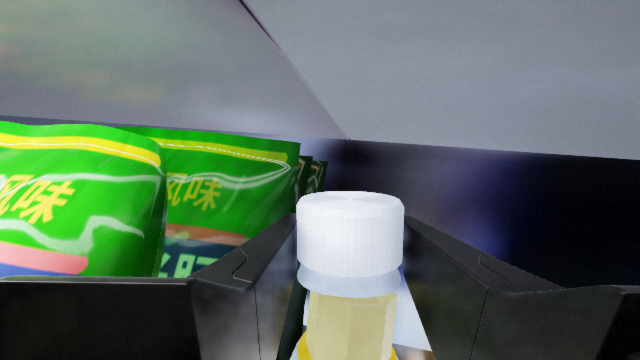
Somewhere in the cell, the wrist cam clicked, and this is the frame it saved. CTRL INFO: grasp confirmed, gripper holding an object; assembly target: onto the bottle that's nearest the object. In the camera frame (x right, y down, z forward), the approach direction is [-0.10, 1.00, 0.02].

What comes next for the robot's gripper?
Tilt the object's upper end 4.5° right and 6.6° away from the camera, pivoting on its leading end. Shift the object 2.3 mm right and 2.7 mm away from the camera. Then slide it straight on.
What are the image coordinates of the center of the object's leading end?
(348, 271)
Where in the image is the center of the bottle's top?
(353, 287)
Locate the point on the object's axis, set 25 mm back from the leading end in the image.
(349, 202)
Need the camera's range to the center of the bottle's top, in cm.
11.5 cm
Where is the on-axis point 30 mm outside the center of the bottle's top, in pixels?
(361, 206)
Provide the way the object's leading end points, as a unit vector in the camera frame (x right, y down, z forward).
[0.00, 0.99, 0.12]
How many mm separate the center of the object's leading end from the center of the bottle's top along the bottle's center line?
6.6 mm
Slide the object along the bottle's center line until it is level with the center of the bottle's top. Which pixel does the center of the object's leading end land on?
(346, 289)
